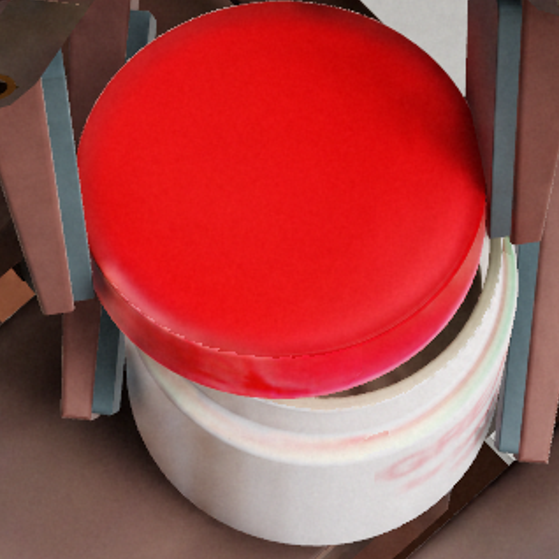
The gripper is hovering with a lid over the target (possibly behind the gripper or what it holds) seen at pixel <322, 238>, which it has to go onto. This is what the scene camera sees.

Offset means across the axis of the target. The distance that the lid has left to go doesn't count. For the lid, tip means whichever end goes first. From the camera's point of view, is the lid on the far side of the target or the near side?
The near side

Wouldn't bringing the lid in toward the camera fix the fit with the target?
No

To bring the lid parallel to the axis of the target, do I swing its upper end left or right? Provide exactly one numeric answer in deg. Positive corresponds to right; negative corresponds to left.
3

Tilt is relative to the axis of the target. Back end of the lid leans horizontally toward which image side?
Left

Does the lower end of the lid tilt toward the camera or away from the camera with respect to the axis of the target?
Toward

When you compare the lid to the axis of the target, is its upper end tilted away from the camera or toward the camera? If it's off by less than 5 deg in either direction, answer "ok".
Away
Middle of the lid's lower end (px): [282, 220]
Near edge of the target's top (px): [311, 410]
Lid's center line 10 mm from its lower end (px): [280, 183]
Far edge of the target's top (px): [334, 70]
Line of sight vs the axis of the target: 21 deg
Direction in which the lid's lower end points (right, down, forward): [0.00, 0.42, 0.91]
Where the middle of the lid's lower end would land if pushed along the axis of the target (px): [281, 243]
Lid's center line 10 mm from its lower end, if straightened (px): [284, 193]
